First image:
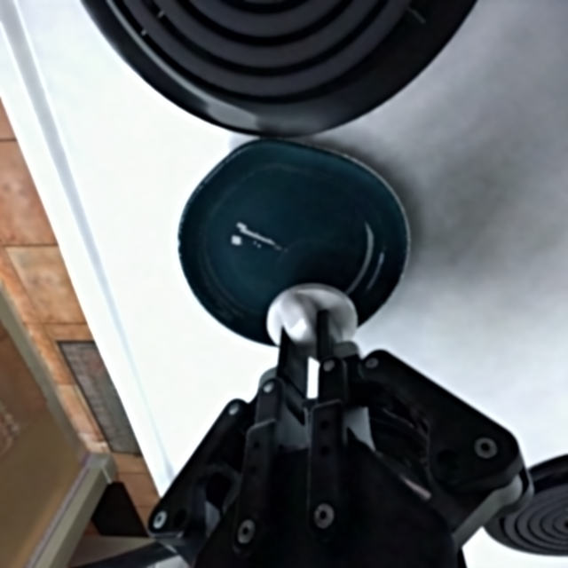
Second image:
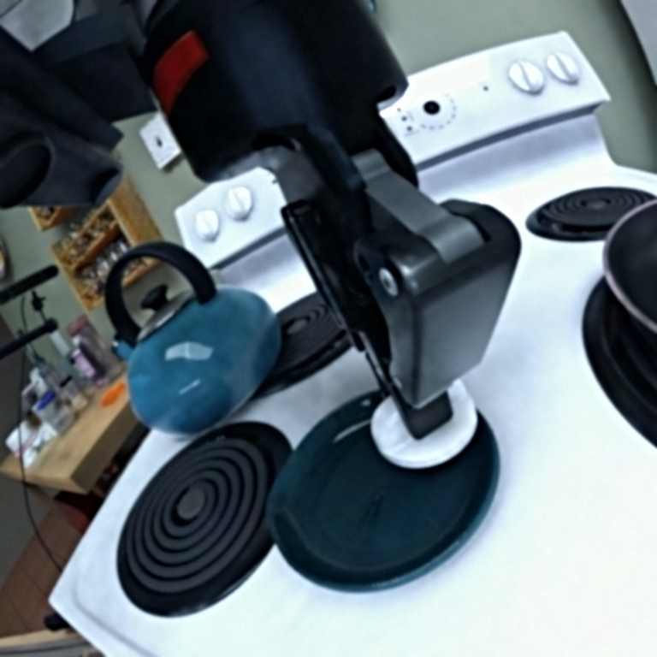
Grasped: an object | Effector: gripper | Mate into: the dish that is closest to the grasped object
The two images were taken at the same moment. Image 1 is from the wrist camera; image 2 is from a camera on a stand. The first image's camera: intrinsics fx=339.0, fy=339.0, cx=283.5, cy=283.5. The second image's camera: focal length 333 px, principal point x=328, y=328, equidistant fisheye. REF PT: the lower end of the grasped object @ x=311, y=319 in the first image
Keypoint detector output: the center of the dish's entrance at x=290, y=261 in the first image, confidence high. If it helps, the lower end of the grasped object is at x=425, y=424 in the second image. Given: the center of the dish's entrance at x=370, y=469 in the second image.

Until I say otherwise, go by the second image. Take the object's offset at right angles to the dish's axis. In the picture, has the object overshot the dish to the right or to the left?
It has overshot to the right.
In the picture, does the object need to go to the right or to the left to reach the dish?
It needs to go to the left.
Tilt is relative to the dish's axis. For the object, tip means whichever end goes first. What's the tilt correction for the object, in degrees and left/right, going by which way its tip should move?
4° right
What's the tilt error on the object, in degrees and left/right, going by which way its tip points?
4° left
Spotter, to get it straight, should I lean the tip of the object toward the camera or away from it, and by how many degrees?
Toward the camera, 2°
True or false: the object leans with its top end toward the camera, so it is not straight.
True
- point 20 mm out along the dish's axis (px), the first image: x=288, y=278
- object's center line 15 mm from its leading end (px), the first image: x=312, y=337
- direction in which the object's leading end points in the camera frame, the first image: [0.05, -0.56, 0.83]
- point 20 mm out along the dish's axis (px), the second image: x=354, y=446
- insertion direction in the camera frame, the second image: [0.46, 0.80, 0.39]
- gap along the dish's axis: 10.5 mm
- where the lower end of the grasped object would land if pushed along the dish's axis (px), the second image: x=431, y=437
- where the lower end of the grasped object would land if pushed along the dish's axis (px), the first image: x=311, y=309
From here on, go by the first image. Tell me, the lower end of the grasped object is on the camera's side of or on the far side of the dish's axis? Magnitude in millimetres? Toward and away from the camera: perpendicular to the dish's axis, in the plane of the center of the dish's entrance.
32.1 mm to the far side
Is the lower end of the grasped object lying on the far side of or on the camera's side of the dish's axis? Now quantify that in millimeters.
32.1 mm to the far side
